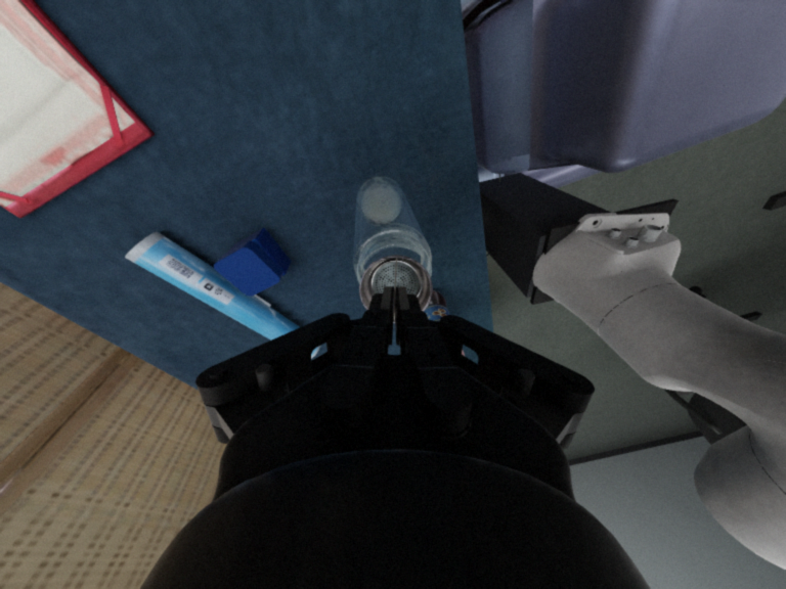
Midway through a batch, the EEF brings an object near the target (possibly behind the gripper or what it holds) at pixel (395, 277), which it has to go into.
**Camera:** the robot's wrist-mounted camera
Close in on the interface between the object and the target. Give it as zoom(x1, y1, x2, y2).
zoom(340, 220, 460, 340)
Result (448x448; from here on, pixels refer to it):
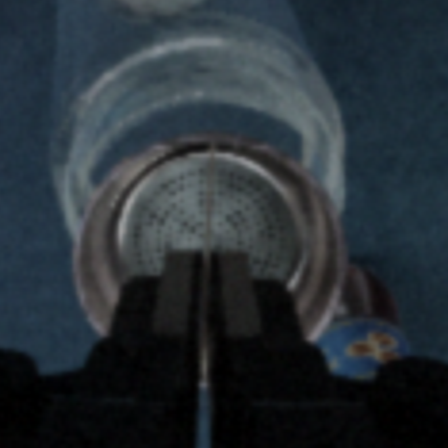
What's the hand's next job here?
Tilt the object's tail end 3 degrees right and 17 degrees farther from the camera, pivoting on its leading end. Then slide it straight in.
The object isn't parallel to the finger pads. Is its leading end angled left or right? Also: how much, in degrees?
Unclear from this view: somewhere between 5 degrees left and 24 degrees right. I'd look again from closer, or from another side.
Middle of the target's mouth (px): (208, 215)
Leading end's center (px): (209, 241)
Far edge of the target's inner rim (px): (226, 307)
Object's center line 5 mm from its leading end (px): (209, 250)
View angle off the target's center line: 35 degrees
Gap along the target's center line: 9 mm
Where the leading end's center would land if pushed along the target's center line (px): (203, 216)
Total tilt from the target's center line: 18 degrees
